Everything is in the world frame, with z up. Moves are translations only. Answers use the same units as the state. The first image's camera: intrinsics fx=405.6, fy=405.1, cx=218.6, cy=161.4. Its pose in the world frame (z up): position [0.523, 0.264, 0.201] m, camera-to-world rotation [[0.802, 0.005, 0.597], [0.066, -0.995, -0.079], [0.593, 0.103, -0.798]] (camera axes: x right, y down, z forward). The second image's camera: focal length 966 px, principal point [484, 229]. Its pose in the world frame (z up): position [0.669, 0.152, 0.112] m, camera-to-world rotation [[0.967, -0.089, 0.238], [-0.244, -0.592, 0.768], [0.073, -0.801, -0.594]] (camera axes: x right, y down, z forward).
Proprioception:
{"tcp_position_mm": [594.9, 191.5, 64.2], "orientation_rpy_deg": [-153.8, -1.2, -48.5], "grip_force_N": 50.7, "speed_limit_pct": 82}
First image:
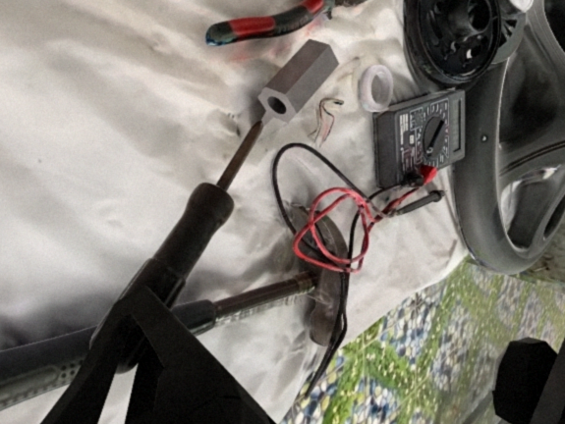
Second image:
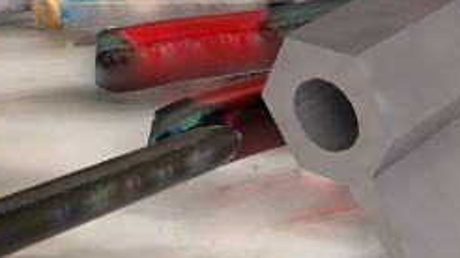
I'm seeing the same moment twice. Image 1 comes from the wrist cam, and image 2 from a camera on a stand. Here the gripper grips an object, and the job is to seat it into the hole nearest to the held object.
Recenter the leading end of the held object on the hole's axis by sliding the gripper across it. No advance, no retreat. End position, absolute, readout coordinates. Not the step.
[596.5, 189.8, 61.2]
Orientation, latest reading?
[-153.8, -1.2, -48.5]
